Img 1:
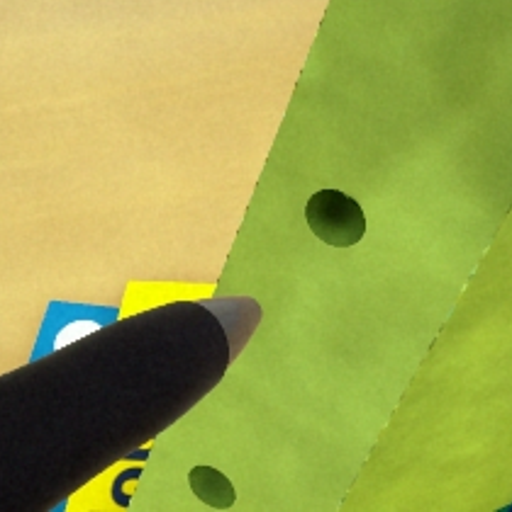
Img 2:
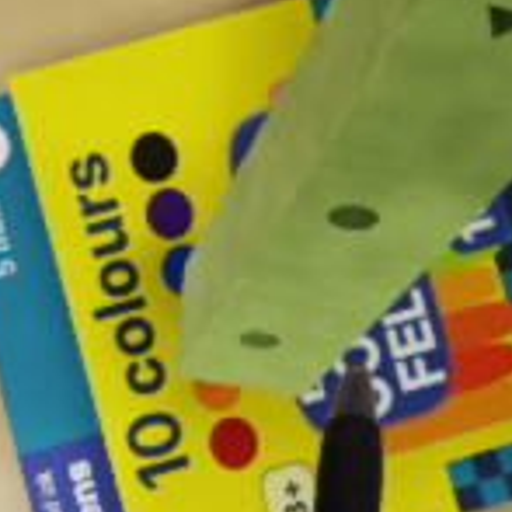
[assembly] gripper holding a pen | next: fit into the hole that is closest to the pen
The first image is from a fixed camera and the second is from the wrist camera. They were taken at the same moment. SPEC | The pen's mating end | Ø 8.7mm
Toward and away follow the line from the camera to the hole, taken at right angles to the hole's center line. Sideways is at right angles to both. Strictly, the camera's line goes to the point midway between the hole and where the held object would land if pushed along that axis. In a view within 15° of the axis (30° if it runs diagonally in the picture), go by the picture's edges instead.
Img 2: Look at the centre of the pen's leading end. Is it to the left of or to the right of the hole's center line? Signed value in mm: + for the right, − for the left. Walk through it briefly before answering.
Leading end at x=357, y=367, hole at x=353, y=218
Gap along the axis ≈ 32.4 mm
Pushed straight in, it lands at x=365, y=204
Its miss has a component of 11.4 px to the right
Scale that way ≈ 5.38 px/mm
Offset = 11.4 / 5.38 = 2.1 mm
Final answer: +2.1
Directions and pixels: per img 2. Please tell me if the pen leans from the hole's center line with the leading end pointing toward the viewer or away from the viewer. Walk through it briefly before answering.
If it were straight, the pen would be seen about 68° from end-on
It's seen about 50° from end-on
Its tail end leans 68 - 50 = 18° toward the viewer, so its leading end points away from the viewer
Final answer: away
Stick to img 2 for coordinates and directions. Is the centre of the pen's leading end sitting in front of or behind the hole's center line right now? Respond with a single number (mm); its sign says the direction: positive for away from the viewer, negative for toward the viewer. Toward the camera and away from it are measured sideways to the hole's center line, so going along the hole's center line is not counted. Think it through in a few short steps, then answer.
Img 2: leading end at x=357, y=367, hole at x=353, y=218
Img 1: leading end at x=248, y=312, hole at x=335, y=218
Let g be the gap along the axis, d the offset away from img 2's camera, and s the offset to the right in img 2
s ≈ 2.1 mm
In img 2 it looks 25.9 mm out along the axis: 0.88 g + 0.47 d = 25.9
In img 1 it looks -1.0 mm across the axis (right is positive): 0.5 d + 0.86 s = -1.0
Solving: g = 32.4 mm, d = -5.6 mm
Final answer: -5.6
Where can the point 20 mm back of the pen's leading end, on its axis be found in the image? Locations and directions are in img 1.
x=154, y=365
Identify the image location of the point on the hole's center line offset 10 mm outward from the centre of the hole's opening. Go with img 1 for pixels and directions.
x=307, y=252
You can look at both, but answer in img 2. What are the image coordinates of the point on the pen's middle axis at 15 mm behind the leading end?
x=352, y=435
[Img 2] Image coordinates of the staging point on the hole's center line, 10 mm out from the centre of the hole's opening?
x=350, y=265
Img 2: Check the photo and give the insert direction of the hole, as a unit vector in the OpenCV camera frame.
[0.06, -0.93, 0.37]
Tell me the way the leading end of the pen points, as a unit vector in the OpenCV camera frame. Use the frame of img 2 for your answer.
[0.09, -0.76, 0.64]
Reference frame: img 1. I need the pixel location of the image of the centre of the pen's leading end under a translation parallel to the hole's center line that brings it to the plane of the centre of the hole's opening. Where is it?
x=350, y=188
